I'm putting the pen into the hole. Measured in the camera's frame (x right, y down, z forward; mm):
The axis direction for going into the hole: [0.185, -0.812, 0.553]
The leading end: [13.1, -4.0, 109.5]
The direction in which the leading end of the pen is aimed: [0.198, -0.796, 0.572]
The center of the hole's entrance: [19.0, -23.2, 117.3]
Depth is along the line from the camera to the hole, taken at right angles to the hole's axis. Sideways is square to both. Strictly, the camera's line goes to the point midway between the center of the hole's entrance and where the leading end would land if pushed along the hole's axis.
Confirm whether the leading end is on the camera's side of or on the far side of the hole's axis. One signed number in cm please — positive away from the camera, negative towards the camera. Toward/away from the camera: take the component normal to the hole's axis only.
0.4
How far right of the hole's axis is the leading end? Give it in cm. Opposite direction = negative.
-0.2
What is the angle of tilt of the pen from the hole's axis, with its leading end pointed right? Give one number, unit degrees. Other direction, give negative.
0.7
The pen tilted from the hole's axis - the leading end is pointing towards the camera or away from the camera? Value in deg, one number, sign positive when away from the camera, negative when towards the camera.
1.4
